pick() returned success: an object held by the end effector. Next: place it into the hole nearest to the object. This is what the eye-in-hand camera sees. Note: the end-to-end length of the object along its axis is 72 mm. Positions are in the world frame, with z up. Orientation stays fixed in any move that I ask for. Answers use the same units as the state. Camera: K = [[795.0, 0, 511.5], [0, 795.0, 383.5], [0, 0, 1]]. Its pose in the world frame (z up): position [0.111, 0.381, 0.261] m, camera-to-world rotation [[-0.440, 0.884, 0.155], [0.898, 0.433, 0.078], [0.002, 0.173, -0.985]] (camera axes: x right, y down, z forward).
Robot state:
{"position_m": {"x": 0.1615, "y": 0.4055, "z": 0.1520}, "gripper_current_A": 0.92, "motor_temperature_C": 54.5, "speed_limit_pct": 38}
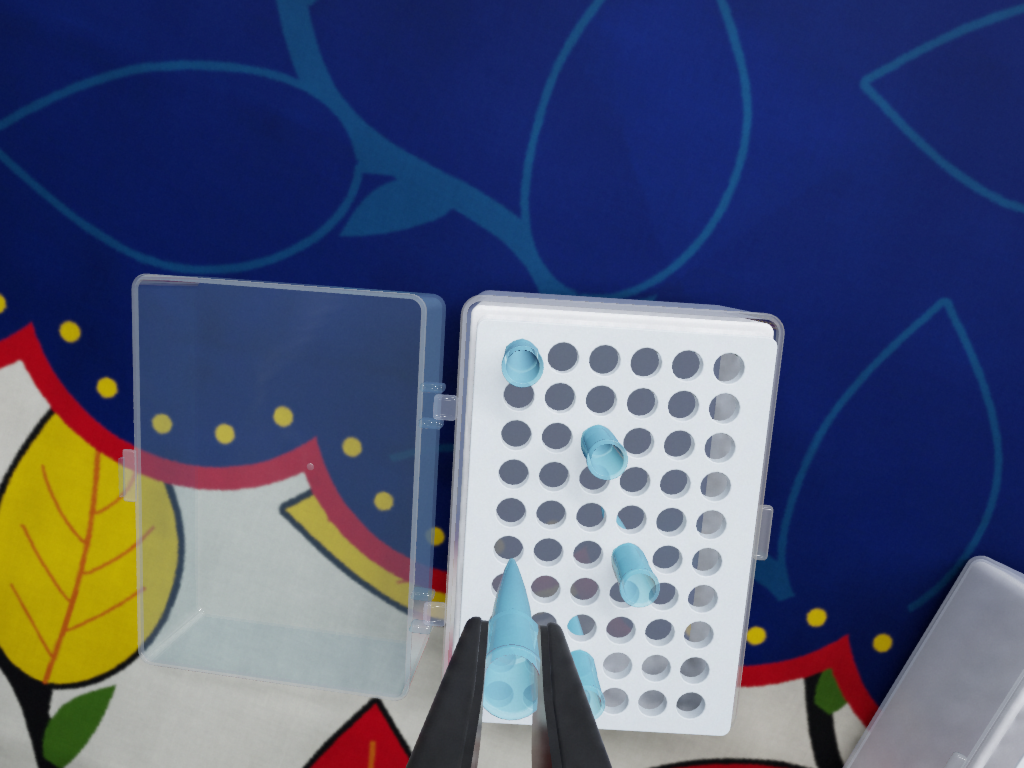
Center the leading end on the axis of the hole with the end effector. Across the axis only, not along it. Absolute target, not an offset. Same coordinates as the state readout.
{"x": 0.1616, "y": 0.4053, "z": 0.1520}

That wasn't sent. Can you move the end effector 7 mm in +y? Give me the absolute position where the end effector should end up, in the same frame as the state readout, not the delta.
{"x": 0.1615, "y": 0.4125, "z": 0.1520}
